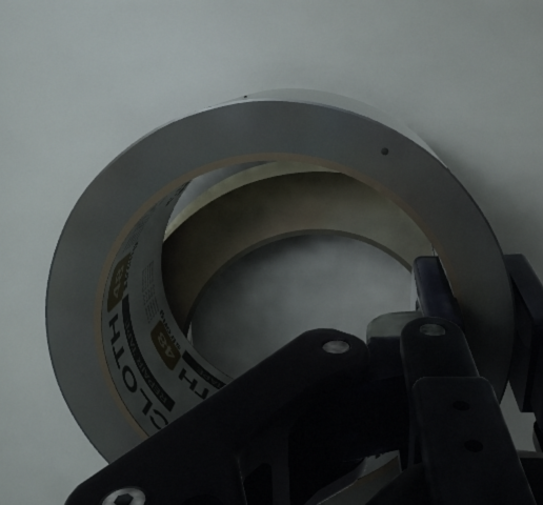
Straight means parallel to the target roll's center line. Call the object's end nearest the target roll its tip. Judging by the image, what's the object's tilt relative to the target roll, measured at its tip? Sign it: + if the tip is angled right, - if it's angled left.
8°
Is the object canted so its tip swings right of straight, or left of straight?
Right
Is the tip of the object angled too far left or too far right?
Too far right
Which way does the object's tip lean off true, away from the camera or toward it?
Away
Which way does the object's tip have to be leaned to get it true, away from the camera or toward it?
Toward
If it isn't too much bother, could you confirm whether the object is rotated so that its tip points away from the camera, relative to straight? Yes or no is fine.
Yes
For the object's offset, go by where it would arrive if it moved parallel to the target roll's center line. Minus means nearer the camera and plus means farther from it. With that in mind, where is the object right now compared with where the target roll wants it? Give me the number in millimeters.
-31 mm
